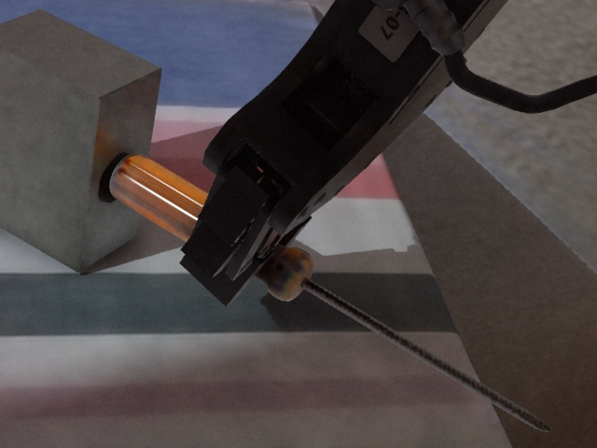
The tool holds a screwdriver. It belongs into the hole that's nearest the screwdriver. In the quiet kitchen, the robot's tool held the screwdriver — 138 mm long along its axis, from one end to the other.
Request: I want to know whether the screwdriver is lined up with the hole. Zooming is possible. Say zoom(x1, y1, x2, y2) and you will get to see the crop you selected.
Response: zoom(50, 100, 200, 250)
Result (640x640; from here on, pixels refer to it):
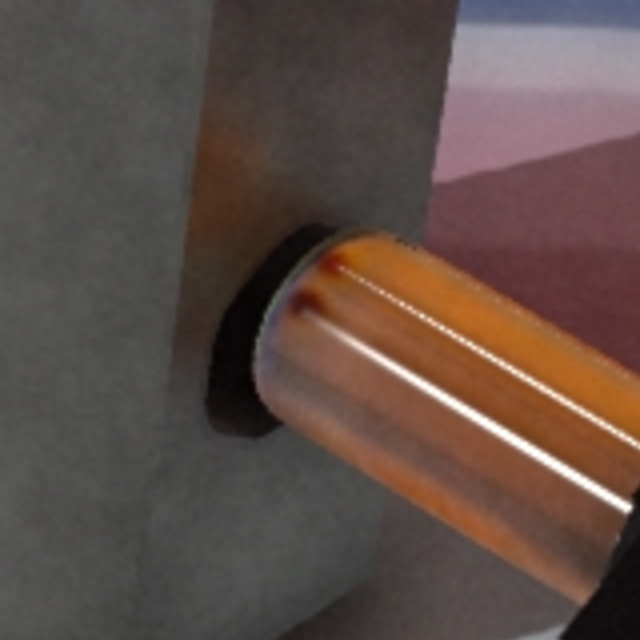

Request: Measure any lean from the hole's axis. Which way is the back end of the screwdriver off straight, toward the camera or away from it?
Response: Away from the camera, by 4°.

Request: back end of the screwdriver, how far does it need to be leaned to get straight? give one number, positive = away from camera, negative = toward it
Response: -4°

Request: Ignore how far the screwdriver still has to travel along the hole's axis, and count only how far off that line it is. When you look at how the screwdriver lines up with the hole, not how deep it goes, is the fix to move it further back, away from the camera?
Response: Yes

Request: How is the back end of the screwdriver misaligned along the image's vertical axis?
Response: Tilted down

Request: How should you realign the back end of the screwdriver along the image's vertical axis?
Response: Tilt it up
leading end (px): [299, 303]
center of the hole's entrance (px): [284, 332]
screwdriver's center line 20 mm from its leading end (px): [539, 446]
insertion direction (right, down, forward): [-0.83, -0.43, 0.34]

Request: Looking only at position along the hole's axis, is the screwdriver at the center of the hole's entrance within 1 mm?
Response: yes
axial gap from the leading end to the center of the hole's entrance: 0.9 mm
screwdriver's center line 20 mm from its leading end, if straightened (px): [539, 430]
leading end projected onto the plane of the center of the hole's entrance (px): [288, 297]
